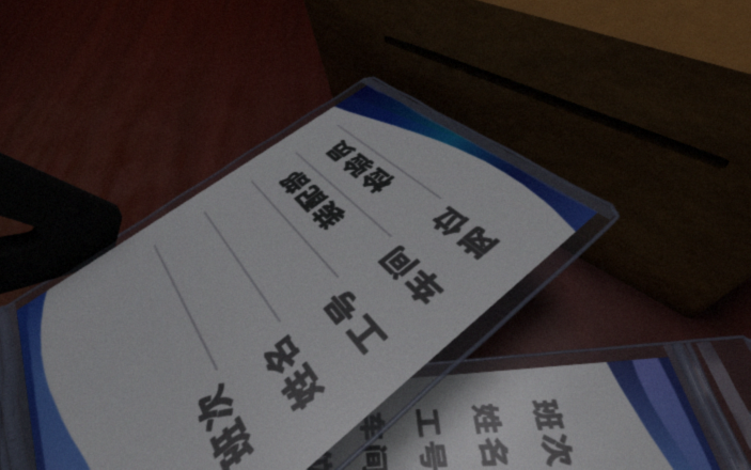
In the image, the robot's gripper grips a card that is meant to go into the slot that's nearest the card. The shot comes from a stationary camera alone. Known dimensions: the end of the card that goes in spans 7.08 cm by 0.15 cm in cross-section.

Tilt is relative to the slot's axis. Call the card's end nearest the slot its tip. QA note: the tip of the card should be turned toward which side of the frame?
Left

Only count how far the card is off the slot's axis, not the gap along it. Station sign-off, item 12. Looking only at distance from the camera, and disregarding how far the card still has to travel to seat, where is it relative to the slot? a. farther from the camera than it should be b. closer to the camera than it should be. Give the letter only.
a

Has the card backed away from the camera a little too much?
Yes

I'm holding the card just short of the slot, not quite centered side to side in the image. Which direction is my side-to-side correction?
Rightward.

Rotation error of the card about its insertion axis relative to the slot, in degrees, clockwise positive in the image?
-5

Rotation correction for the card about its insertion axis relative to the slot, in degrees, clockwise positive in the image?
+5
